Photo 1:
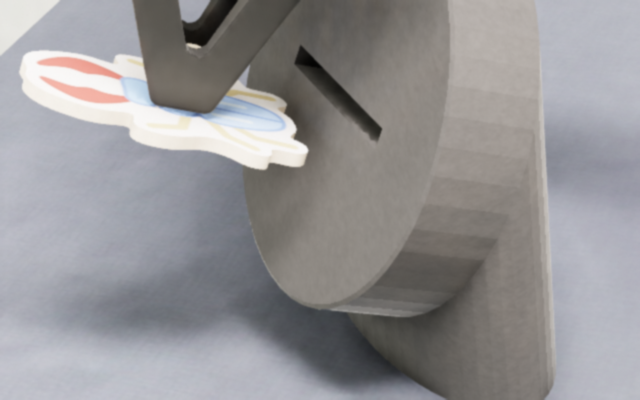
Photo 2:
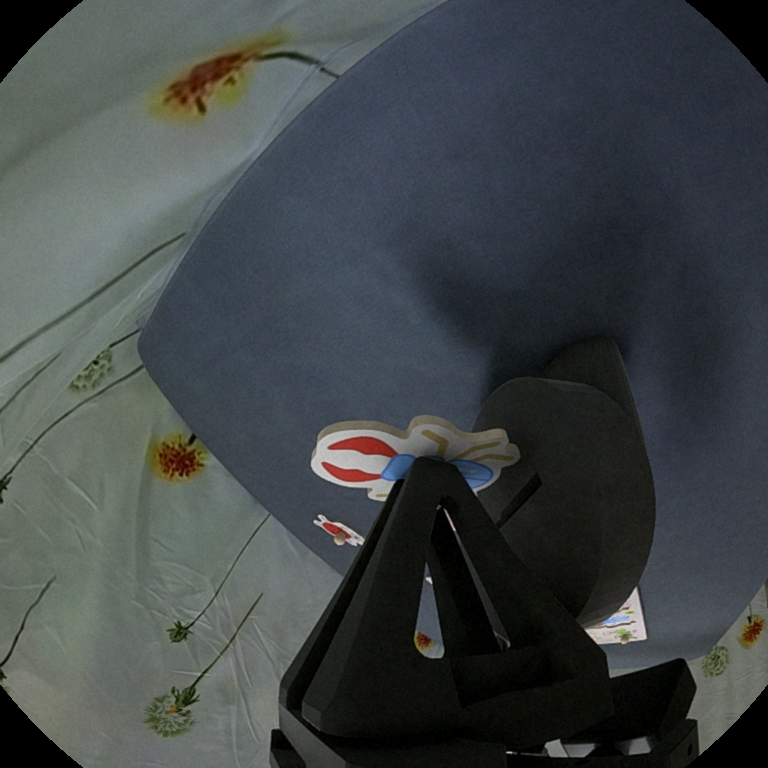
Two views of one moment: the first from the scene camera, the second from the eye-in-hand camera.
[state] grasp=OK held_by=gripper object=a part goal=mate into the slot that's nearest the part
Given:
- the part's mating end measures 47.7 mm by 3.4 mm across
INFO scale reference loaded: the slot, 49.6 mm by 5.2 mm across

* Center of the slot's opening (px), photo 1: [336, 94]
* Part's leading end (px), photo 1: [294, 131]
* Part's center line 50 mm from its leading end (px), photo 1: [91, 88]
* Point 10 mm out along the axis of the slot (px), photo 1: [298, 88]
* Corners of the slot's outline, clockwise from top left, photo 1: [300, 44], [382, 128], [375, 149], [294, 64]
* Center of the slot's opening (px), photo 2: [507, 513]
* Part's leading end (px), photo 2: [494, 477]
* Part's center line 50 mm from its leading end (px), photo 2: [365, 458]
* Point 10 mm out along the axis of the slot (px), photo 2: [483, 515]
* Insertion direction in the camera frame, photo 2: [0.99, 0.08, 0.14]
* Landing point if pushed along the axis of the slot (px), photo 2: [504, 477]
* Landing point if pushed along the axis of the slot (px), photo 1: [311, 134]
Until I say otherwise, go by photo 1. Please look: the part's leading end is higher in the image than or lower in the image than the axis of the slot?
Lower
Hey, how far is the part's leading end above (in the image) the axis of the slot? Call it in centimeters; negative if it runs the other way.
-1.01
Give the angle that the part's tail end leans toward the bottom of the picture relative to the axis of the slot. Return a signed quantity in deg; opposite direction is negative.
-3.4
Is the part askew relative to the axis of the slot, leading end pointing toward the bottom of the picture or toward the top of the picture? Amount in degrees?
Down, 3.4 degrees
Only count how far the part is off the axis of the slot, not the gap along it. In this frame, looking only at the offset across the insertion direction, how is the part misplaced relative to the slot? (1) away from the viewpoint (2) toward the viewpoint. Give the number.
1
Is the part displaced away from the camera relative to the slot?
Yes
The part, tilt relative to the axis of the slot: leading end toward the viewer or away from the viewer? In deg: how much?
Toward, 10.5 degrees
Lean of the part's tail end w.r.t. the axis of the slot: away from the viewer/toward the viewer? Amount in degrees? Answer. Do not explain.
Away, 10.5 degrees
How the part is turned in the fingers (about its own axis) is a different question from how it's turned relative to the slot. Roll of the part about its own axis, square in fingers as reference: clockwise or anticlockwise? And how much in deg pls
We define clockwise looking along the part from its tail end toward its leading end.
Clockwise, 0.3 degrees
